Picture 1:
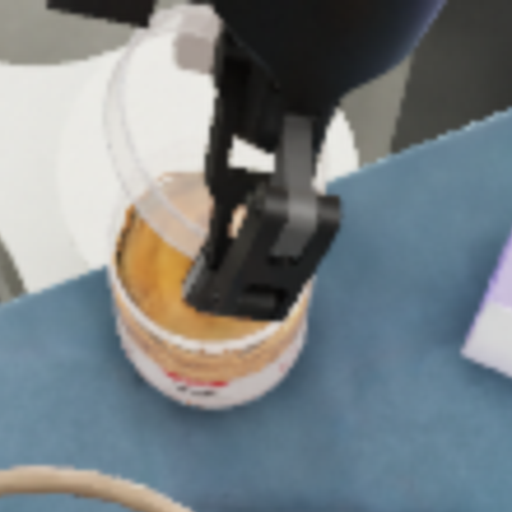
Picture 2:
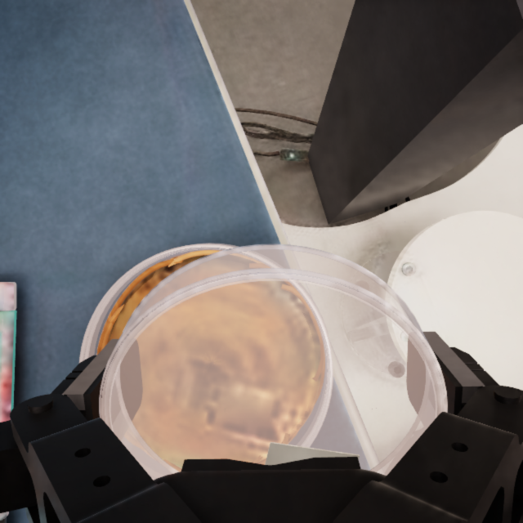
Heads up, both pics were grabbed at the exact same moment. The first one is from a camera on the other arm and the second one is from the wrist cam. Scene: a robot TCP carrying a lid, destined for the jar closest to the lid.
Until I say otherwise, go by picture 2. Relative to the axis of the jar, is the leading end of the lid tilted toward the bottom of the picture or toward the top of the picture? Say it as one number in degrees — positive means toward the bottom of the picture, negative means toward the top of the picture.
-27
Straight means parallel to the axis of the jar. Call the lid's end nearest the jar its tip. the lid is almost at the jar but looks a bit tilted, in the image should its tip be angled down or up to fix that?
its tip should be angled down.
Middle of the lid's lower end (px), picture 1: (211, 152)
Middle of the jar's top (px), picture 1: (211, 241)
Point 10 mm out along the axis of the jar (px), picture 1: (211, 227)
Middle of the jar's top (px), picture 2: (205, 371)
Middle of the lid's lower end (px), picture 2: (271, 388)
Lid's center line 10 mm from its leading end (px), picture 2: (272, 414)
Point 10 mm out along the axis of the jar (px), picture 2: (200, 377)
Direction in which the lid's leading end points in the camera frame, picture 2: [0.02, -0.40, 0.92]
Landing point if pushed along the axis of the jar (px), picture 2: (271, 373)
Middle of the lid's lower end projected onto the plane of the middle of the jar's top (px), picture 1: (212, 187)
